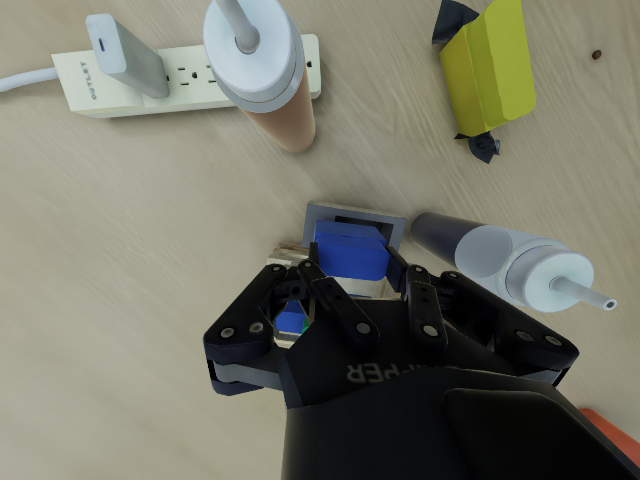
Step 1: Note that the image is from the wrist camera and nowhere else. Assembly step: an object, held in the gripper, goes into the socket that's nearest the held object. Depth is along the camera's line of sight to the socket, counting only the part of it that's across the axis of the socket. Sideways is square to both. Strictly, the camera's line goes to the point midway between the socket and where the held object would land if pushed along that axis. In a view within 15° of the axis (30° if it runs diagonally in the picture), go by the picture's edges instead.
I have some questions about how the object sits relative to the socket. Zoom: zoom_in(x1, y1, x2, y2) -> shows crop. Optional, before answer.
zoom_in(220, 150, 410, 340)
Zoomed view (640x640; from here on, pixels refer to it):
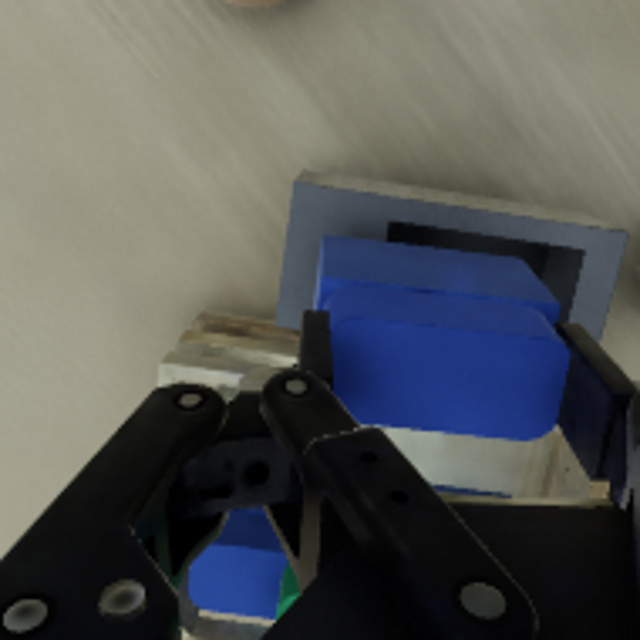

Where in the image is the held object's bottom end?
(414, 292)

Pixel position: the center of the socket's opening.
(477, 283)

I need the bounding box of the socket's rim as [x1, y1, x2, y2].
[373, 220, 586, 343]

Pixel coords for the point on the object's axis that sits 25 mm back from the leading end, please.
(425, 325)

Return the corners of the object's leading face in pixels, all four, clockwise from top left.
(322, 234), (522, 258), (501, 347), (310, 325)

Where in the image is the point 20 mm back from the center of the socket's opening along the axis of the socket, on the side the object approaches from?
(490, 299)

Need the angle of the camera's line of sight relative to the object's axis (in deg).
22

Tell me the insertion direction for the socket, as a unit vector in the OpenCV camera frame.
[0.01, -0.26, 0.96]

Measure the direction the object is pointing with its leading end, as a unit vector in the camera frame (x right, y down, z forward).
[-0.01, -0.38, 0.93]

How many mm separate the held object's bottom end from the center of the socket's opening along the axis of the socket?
Hard to tell at this size: roughly 1 to 24 mm. A closer look would settle it.

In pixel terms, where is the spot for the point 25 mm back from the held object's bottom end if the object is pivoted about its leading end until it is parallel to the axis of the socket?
(423, 315)

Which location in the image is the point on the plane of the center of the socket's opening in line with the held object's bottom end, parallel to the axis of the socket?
(413, 288)

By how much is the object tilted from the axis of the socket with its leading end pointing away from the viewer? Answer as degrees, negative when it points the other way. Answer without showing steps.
-7

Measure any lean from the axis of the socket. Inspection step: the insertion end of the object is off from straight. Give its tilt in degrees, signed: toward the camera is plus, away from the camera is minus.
7°

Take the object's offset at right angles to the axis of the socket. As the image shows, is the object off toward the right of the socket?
No

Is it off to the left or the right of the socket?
left

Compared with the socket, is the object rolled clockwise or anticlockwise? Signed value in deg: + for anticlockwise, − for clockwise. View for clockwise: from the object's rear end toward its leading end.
1
